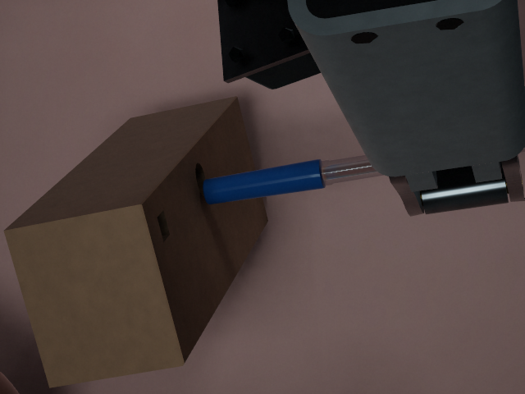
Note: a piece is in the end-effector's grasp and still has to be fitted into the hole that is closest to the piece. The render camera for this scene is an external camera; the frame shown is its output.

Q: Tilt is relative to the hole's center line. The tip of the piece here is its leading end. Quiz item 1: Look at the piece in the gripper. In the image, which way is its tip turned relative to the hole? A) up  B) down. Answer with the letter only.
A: A
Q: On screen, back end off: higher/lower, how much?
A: Lower, 2°
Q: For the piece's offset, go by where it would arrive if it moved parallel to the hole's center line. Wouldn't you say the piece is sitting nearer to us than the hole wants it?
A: Yes
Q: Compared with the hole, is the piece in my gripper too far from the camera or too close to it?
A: It's too close to the camera.
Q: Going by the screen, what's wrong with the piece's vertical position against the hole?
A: It's low
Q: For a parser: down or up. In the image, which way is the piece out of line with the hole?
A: down
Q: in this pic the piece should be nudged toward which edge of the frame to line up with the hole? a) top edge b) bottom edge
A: a
